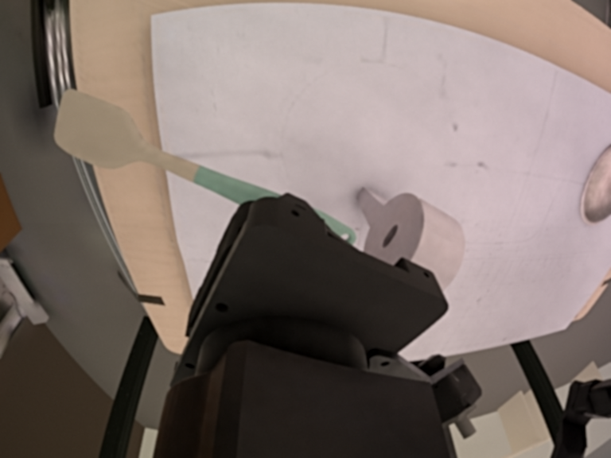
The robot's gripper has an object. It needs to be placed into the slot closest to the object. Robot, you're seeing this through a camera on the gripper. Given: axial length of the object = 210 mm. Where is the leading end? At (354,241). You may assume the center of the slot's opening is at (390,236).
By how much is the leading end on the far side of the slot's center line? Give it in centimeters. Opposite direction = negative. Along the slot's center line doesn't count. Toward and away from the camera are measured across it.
-0.97

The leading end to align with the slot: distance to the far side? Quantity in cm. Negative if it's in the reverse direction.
0.97

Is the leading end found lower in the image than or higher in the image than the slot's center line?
Lower

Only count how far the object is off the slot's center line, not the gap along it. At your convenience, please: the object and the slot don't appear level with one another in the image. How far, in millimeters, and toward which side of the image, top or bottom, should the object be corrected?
Toward the top, 12.8 mm

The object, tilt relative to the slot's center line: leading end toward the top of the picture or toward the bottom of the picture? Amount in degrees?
Down, 1 degree

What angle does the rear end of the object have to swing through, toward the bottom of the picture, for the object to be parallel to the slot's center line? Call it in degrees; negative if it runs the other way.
1

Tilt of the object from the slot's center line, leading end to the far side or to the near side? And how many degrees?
0 degrees
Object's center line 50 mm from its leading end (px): (284,211)
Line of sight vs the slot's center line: 58 degrees
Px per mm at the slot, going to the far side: 0.7
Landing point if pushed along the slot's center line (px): (389,256)
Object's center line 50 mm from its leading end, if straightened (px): (284,212)
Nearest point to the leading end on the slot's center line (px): (356,221)
